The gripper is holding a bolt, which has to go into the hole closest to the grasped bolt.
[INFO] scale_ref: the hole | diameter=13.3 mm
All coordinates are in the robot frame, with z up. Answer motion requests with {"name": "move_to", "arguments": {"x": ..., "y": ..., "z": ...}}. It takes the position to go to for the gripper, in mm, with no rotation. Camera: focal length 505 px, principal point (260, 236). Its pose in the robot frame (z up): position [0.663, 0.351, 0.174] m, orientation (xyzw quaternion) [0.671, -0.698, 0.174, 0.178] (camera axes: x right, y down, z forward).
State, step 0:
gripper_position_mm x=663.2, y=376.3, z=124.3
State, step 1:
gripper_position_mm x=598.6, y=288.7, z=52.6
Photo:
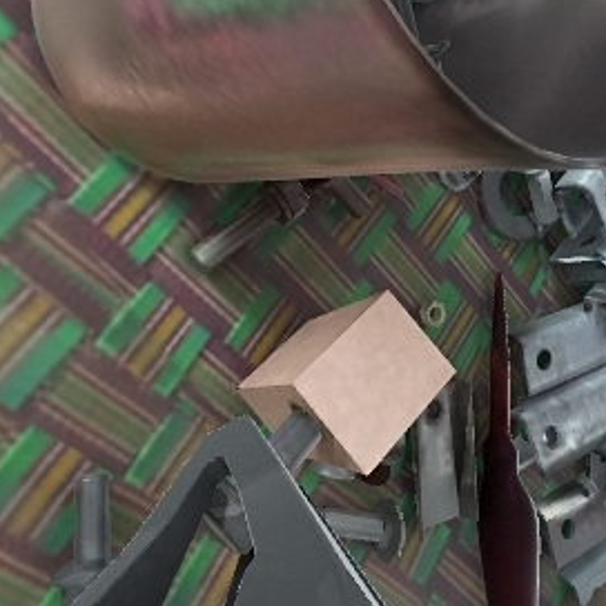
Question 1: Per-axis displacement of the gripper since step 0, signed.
x=-64.6, y=-87.6, z=-71.7
